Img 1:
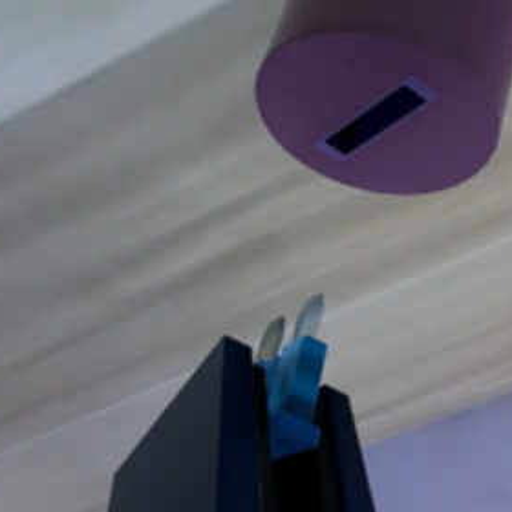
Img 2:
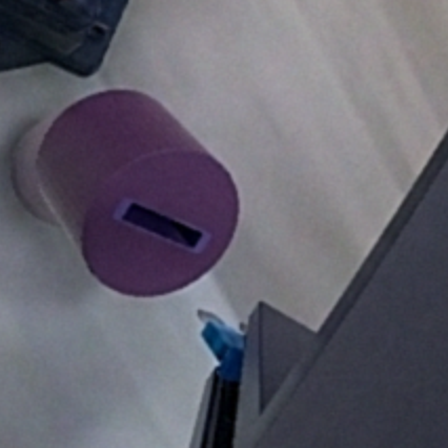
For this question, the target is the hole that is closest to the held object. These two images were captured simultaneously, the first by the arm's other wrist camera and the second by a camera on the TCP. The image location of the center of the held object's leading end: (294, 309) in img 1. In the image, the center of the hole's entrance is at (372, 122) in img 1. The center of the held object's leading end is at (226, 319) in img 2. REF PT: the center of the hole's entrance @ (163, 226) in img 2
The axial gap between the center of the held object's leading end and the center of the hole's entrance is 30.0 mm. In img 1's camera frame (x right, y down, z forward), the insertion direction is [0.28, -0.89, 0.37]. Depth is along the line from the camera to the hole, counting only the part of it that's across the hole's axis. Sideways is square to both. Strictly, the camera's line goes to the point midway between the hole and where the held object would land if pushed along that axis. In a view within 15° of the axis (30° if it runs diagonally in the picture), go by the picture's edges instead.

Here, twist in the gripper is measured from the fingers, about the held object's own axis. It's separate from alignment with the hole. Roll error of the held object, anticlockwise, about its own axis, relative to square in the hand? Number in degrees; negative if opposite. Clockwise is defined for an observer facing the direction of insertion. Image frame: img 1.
2
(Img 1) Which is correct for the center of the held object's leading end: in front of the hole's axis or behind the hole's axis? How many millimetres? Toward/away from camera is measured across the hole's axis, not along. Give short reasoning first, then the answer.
Img 1: leading end at (294, 309), hole at (372, 122)
Img 2: leading end at (226, 319), hole at (163, 226)
Let g be the gap along the axis, d the offset away from img 1's camera, and s the offset to the right in img 1
s ≈ -2.5 mm
In img 1 it looks 23.7 mm out along the axis: 0.8 g + 0.6 d + 0.01 s = 23.7
In img 2 it looks -1.8 mm across the axis (right is positive): 0.75 d + 0.66 s = -1.8
Solving: g = 29.8 mm, d = -0.2 mm
=> 0.2 mm in front
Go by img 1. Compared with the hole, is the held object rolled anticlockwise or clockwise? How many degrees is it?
3° anticlockwise
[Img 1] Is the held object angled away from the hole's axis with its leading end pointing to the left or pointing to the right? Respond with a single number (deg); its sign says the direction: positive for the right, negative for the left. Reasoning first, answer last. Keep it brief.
Leading end at (294, 309)
10 mm back along its center line: (274, 382)
If it were straight, that would be at (271, 383)
The difference has a component of 2.8 px to the right
At about 8.48 px/mm, that's 2.8 / 8.48 = 0.3 mm
Its tail end leans asin(0.3 / 10) = 2° that way, so its leading end points to the left
=> -2
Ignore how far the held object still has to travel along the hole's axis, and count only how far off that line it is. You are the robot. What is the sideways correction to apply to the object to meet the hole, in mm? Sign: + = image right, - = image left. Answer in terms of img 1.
+2.5 mm
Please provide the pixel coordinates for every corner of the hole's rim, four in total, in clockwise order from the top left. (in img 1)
(323, 141), (403, 84), (428, 101), (345, 155)
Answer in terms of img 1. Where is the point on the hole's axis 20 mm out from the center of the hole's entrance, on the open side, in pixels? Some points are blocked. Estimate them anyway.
(334, 247)
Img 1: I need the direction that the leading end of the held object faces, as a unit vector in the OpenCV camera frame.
[0.25, -0.88, 0.41]
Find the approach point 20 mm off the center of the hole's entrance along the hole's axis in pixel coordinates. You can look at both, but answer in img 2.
(206, 278)
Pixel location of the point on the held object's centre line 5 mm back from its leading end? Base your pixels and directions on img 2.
(238, 334)
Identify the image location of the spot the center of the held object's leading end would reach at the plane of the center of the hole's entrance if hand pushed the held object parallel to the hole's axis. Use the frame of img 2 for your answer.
(160, 237)
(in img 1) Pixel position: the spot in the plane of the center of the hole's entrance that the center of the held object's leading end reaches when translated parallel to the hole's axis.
(355, 116)
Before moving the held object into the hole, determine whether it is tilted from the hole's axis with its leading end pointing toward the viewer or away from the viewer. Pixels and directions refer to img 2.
away
